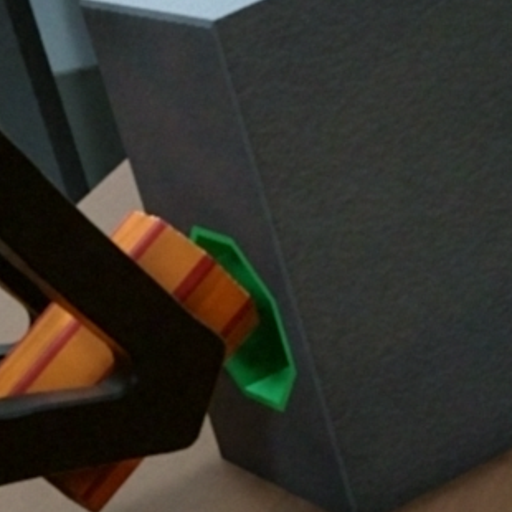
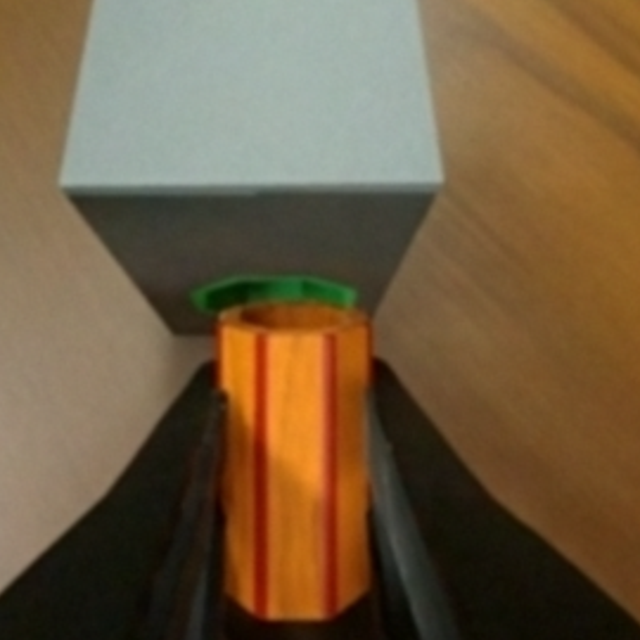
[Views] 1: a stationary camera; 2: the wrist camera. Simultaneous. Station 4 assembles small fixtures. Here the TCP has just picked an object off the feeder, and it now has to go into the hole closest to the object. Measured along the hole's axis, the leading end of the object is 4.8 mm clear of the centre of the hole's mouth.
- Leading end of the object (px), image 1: (196,265)
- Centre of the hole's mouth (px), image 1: (238,318)
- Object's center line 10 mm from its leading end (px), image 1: (148,322)
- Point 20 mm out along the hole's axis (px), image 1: (112,379)
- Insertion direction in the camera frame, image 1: [0.86, -0.42, 0.28]
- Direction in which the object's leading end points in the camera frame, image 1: [0.65, -0.76, 0.08]
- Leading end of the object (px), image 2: (294,315)
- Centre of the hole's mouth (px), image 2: (273,300)
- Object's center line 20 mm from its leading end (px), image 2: (294,461)
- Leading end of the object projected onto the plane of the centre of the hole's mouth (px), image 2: (293,282)
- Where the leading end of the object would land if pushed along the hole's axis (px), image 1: (227,251)
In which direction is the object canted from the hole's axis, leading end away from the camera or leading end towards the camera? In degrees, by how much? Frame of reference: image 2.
26° towards
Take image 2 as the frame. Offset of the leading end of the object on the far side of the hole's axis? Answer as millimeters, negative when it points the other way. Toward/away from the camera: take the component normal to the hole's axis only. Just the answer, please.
-10.7
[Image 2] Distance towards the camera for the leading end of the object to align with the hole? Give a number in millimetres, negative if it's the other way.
-10.7
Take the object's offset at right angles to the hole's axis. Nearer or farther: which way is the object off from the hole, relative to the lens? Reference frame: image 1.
Nearer
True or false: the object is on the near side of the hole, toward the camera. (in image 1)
True
